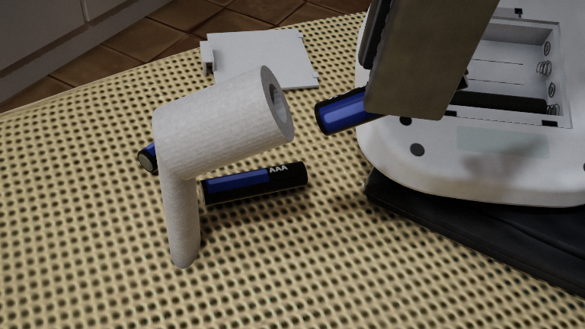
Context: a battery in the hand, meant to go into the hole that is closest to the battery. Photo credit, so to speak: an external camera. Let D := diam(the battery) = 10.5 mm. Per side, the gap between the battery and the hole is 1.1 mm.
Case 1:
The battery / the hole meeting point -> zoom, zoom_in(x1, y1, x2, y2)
zoom_in(230, 70, 370, 210)
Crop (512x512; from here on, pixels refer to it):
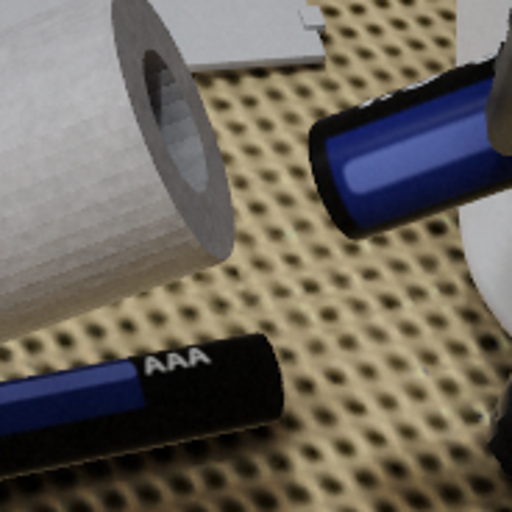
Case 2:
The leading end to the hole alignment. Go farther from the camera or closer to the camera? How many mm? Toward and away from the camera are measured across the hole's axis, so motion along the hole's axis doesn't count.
0.3 mm closer
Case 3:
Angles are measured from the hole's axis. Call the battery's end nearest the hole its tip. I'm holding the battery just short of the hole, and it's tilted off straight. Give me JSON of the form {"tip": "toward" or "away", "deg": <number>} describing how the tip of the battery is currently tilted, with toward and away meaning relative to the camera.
{"tip": "away", "deg": 9}
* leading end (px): (331, 183)
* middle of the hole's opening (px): (175, 121)
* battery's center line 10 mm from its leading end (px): (442, 143)
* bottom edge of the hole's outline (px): (203, 193)
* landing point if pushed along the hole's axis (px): (216, 226)
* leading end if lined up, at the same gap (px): (291, 76)
